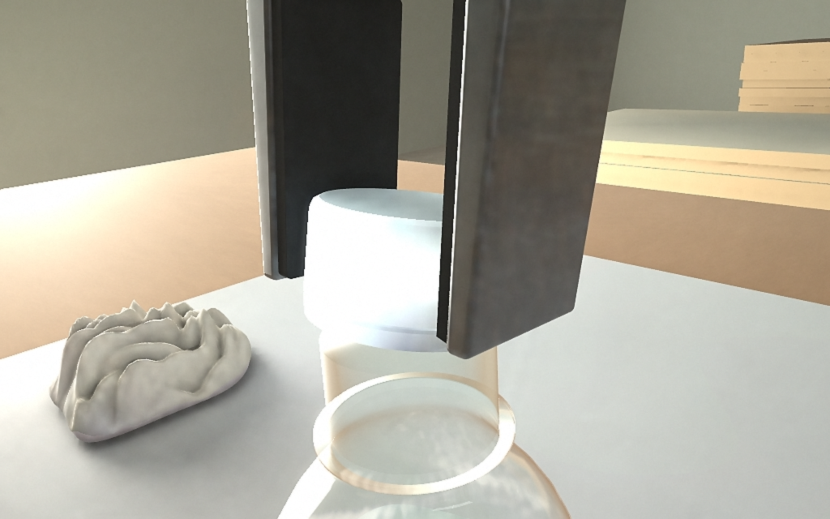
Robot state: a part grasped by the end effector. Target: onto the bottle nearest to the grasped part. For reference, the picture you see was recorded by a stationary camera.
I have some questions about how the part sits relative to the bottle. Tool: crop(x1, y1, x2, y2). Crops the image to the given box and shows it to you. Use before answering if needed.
crop(280, 130, 620, 470)
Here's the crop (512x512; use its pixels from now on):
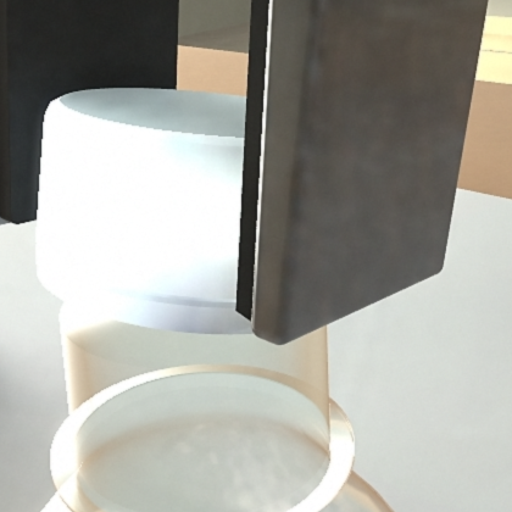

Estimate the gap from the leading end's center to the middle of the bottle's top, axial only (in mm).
3.5

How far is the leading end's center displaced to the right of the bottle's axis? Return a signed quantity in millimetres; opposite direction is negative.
0.0

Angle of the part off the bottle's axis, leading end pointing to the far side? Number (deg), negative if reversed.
-5

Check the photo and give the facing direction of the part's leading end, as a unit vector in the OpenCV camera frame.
[-0.09, 0.97, 0.23]

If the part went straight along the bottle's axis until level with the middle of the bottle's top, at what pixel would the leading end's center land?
[192, 301]

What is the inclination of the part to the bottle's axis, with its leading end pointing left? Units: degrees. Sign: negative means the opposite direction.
+9

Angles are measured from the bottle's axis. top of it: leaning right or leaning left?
right

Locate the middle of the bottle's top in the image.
[192, 302]

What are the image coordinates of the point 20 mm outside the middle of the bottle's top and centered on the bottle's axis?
[181, 146]
